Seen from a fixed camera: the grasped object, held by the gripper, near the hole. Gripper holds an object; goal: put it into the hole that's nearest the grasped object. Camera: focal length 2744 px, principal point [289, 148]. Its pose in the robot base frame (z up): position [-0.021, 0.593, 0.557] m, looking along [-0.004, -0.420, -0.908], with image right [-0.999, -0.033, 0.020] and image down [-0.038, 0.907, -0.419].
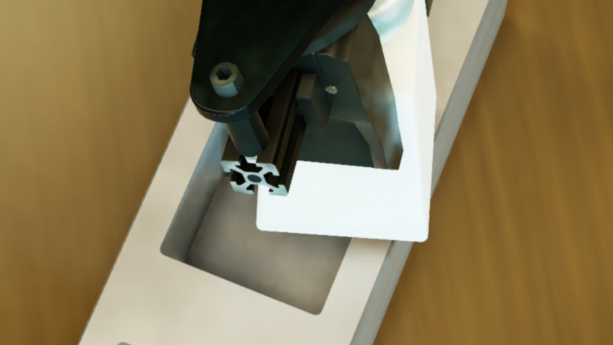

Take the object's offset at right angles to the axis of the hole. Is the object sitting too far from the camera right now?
Yes
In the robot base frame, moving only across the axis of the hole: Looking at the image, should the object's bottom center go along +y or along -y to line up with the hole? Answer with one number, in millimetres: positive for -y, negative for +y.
-9.9
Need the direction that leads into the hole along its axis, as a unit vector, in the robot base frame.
[0.00, 0.00, -1.00]
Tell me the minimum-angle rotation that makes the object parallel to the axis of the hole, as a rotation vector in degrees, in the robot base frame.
[-3, -4, 0]
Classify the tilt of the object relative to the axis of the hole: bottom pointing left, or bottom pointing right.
Right
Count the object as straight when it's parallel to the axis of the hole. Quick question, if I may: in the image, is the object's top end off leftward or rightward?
It is off 4.3° leftward.
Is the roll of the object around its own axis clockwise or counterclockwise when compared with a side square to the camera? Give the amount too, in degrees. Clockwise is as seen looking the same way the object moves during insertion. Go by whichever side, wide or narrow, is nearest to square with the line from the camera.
Clockwise, 7.5°
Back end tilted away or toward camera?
away
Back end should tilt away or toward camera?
toward
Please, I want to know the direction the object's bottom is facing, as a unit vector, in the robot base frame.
[-0.07, 0.06, -1.00]
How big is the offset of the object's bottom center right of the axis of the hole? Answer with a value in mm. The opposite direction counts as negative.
15.1
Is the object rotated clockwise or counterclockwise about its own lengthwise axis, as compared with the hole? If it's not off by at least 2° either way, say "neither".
Counterclockwise
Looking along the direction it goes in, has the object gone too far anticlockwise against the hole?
Yes
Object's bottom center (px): [347, 162]
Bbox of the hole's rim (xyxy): [156, 106, 382, 316]
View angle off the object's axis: 28.0°
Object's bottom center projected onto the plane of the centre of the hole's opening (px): [346, 168]
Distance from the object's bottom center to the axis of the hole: 18.4 mm
